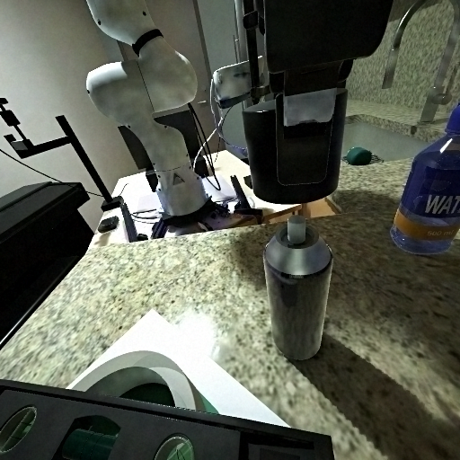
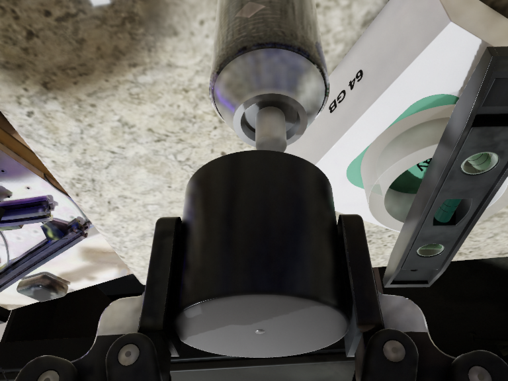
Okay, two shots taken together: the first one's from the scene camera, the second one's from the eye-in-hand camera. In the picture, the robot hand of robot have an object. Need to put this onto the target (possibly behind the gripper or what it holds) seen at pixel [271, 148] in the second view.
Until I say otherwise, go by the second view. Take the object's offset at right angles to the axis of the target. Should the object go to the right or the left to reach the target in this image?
The right
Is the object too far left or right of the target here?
left
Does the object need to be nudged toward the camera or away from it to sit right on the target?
Toward it
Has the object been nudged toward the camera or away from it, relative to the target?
Away from it
